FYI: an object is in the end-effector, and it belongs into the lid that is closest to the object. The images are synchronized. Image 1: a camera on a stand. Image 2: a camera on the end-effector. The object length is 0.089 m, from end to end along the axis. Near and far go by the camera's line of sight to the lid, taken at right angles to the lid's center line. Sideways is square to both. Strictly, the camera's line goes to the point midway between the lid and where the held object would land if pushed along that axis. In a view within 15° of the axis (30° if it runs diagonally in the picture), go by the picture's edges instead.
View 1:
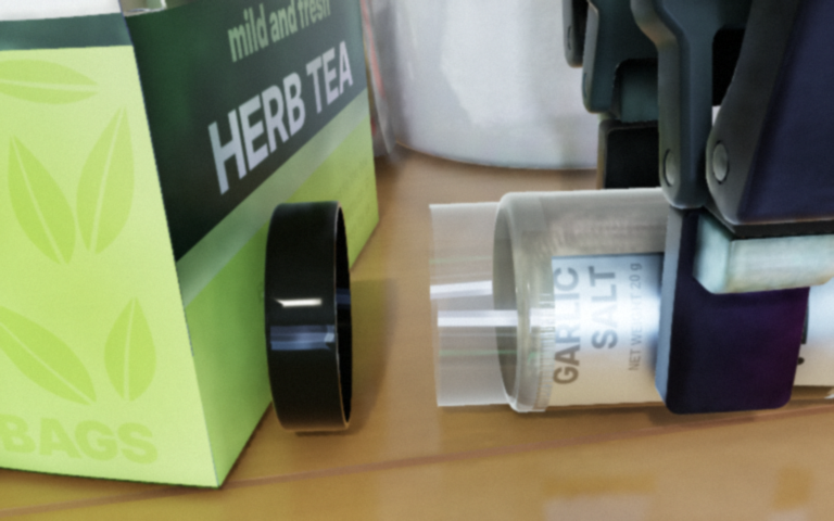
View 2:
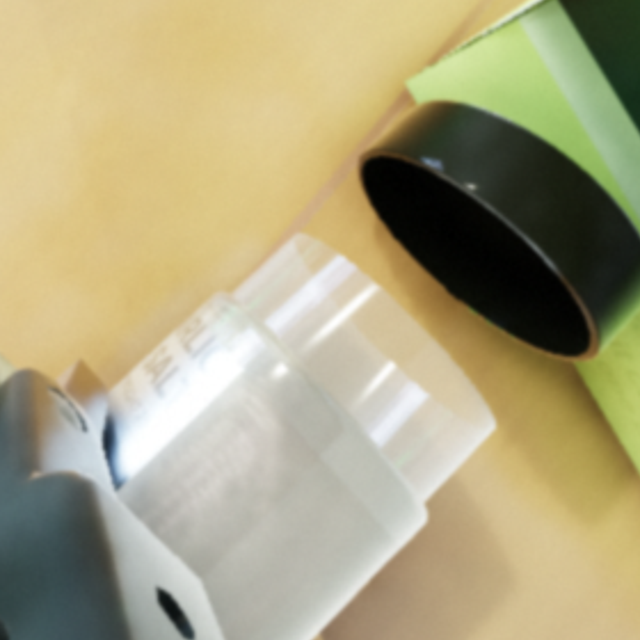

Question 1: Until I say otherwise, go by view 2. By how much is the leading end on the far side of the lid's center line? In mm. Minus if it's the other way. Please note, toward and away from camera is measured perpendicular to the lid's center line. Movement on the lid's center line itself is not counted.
-2.1
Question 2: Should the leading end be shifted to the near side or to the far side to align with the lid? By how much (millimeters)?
2.1 mm to the far side
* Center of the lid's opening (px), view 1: [344, 314]
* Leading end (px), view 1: [433, 304]
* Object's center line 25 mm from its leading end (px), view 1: [559, 299]
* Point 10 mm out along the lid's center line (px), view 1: [394, 312]
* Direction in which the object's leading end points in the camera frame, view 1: [-1.00, 0.04, -0.01]
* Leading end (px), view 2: [384, 328]
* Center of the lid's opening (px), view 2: [462, 254]
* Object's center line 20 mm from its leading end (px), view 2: [291, 419]
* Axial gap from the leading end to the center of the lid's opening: 17.7 mm
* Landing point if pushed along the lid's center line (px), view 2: [463, 250]
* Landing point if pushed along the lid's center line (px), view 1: [343, 308]
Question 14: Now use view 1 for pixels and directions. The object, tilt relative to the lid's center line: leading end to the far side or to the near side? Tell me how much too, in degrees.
1 deg to the far side
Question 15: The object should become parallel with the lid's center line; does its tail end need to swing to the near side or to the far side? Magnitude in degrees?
1 deg to the far side
